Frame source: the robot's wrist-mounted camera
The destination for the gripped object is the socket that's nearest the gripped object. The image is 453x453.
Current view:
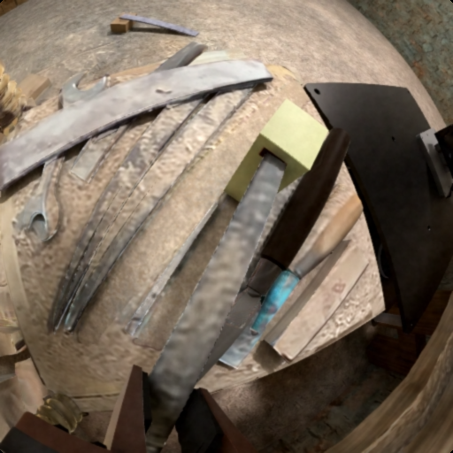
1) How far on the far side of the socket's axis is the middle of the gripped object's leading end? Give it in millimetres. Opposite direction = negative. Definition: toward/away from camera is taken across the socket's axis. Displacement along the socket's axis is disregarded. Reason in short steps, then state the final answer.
Leading end at (274, 160), socket at (272, 158)
Gap along the axis ≈ 0.6 mm
Pushed straight in, it lands at (274, 160)
Its miss has a component of 0.3 px nearer to the camera
Scale that way ≈ 1.01 px/mm
Offset = 0.3 / 1.01 = 0.3 mm
Final answer: -0.3

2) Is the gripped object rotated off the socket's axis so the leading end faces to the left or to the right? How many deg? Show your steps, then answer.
Leading end at (274, 160)
50 mm back along its center line: (241, 237)
If it were straight, that would be at (228, 232)
The difference has a component of 13.0 px to the right
At about 2.08 px/mm, that's 13.0 / 2.08 = 6.2 mm
Its tail end leans asin(6.2 / 50) = 7° that way, so its leading end points to the left
Final answer: 7 deg left

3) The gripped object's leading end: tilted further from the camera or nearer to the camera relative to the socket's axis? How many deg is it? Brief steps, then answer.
If it were straight, the gripped object would be seen about 54° from end-on
It's seen about 51° from end-on
Its tail end leans 54 - 51 = 3° nearer to the camera, so its leading end points further from the camera
Final answer: 3 deg further

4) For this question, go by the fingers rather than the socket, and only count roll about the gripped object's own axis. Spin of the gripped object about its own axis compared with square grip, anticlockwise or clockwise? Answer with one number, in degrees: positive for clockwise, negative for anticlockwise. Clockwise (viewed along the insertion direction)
-10

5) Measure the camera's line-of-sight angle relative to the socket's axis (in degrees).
54

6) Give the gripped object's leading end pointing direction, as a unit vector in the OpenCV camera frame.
[0.41, -0.86, 0.31]

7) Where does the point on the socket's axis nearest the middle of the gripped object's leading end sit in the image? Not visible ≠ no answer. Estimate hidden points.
(272, 159)
